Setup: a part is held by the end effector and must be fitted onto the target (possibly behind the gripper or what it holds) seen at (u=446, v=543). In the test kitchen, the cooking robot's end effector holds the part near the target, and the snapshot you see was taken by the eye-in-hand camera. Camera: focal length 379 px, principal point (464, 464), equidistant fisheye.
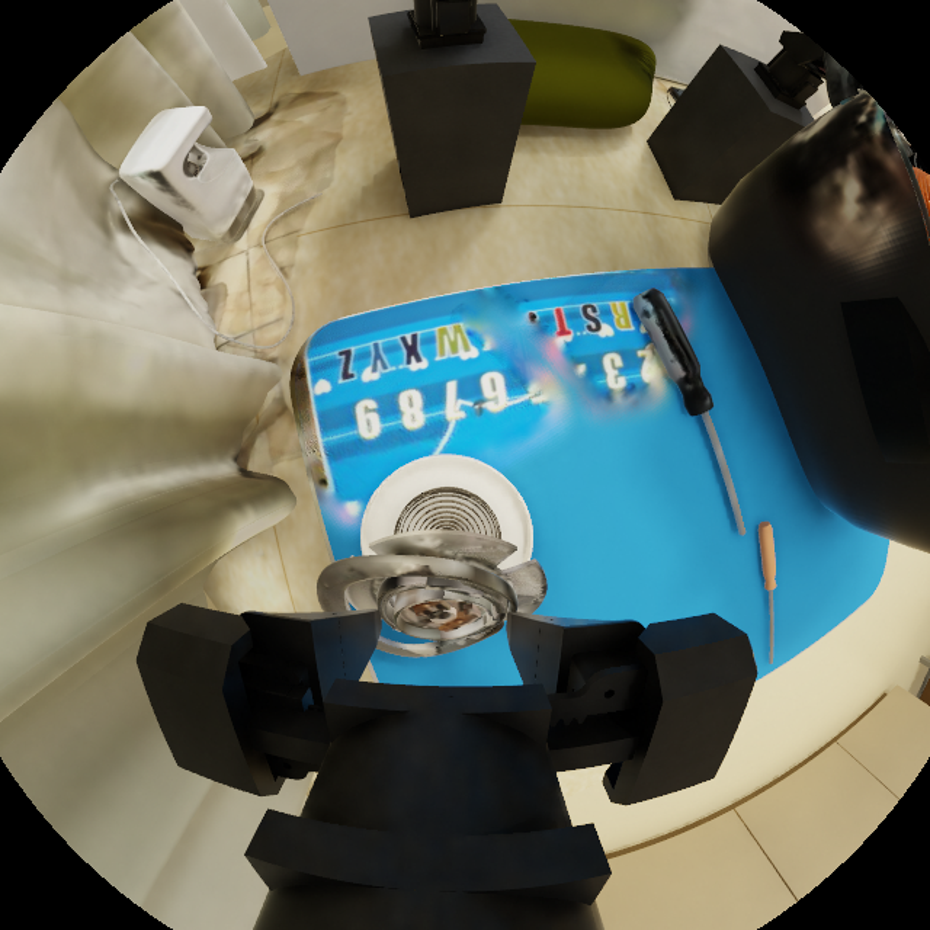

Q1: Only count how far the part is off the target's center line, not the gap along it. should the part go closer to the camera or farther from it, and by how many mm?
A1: closer to the camera, 9.8 mm
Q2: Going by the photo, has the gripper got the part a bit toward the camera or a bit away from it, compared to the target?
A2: A bit away from the camera, 9.8 mm.
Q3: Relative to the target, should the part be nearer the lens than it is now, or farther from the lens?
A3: Nearer
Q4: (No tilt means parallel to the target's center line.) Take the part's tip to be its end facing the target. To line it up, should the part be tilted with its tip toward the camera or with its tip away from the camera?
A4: Tilt it 34° with its tip away from the camera.
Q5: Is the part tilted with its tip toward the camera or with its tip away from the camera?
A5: It's tilted 34° with its tip toward the camera.
